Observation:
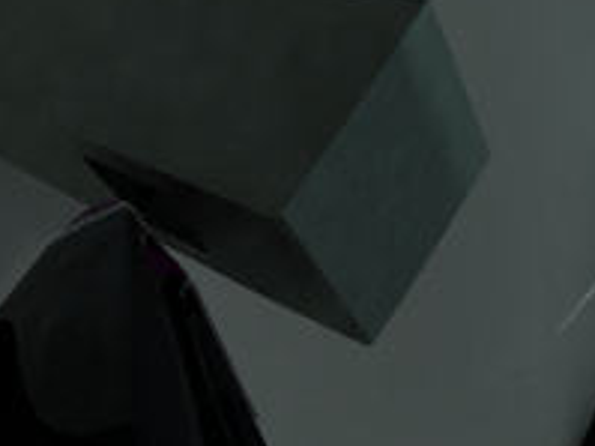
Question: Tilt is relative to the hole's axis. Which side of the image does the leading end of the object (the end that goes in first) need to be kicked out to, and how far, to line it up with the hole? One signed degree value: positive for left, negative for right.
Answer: 9°
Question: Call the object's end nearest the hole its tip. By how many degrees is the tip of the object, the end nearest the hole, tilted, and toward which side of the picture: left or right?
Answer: 9° to the right
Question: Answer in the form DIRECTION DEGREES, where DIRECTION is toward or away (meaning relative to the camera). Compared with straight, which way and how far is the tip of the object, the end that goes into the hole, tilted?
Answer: toward 11
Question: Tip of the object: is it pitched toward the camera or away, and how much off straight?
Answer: Toward, 11°
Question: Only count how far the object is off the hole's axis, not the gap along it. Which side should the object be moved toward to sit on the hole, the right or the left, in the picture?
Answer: left
